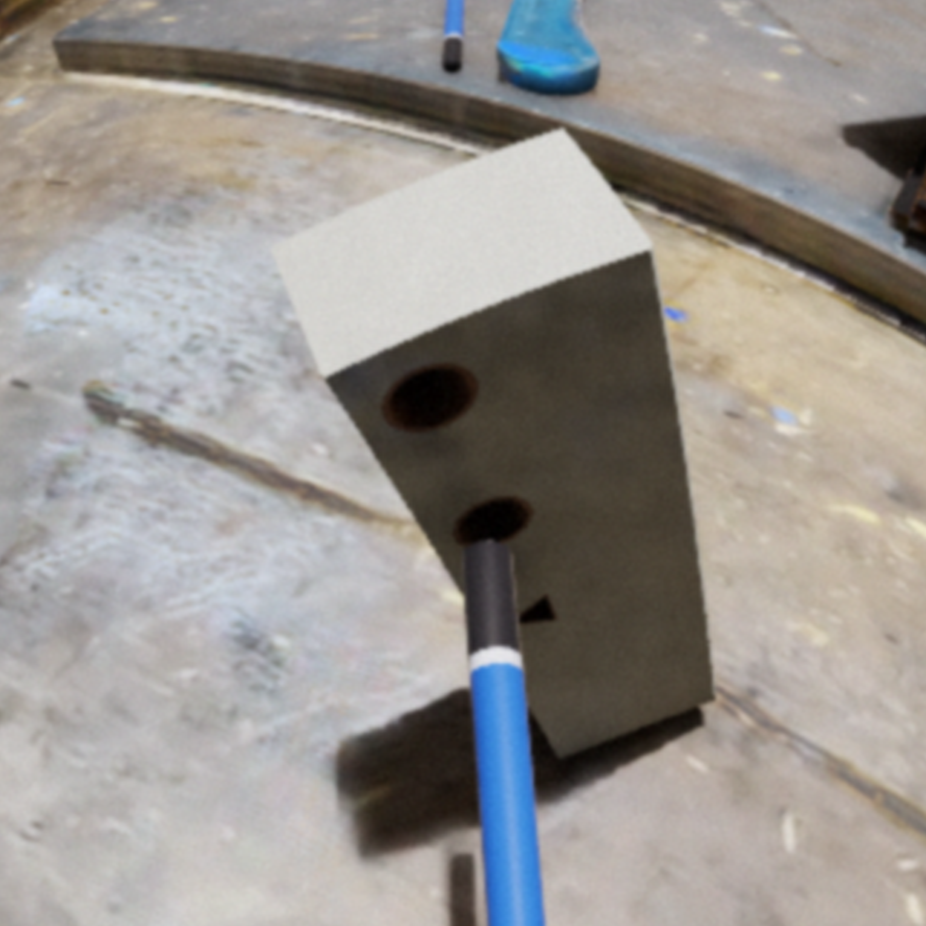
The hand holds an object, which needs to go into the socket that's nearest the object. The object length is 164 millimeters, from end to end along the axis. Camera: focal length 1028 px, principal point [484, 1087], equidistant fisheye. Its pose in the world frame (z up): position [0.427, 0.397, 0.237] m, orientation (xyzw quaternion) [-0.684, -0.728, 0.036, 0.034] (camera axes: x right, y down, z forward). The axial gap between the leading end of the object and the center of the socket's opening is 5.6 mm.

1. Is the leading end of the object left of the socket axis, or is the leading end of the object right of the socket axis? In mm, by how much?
2.5 mm left
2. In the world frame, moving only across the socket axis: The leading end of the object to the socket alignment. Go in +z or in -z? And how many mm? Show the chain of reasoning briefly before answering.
Move right ≈ 2.5 mm, along [-0.37, 0.90, 0.23]
Move away from the camera ≈ 2.7 mm, along [-0.09, 0.22, -0.97]
z: 2.5 × 0.23 + 2.7 × -0.97 = -2.0 mm
So: 2.0 mm -z
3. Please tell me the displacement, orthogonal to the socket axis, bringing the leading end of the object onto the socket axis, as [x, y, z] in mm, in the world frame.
[-1.2, 2.9, -2.0]
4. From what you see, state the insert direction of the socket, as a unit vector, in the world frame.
[-0.93, -0.38, 0.00]
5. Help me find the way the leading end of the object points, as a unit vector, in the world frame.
[-0.99, -0.13, 0.01]
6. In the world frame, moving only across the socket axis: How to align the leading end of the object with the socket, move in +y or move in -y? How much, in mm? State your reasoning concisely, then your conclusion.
Move right ≈ 2.5 mm, along [-0.37, 0.90, 0.23]
Move away from the camera ≈ 2.7 mm, along [-0.09, 0.22, -0.97]
y: 2.5 × 0.9 + 2.7 × 0.22 = 2.8 mm
So: 2.8 mm +y
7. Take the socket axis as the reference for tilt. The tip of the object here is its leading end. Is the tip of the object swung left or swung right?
It's swung right.
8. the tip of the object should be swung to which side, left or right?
left
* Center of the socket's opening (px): [493, 523]
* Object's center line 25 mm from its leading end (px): [497, 690]
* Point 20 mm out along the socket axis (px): [537, 624]
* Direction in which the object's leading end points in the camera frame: [-0.07, -0.99, 0.09]
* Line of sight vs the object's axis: 55 degrees
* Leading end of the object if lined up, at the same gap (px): [505, 550]
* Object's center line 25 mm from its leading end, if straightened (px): [542, 682]
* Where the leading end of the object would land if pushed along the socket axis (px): [473, 520]
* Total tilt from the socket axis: 15 degrees
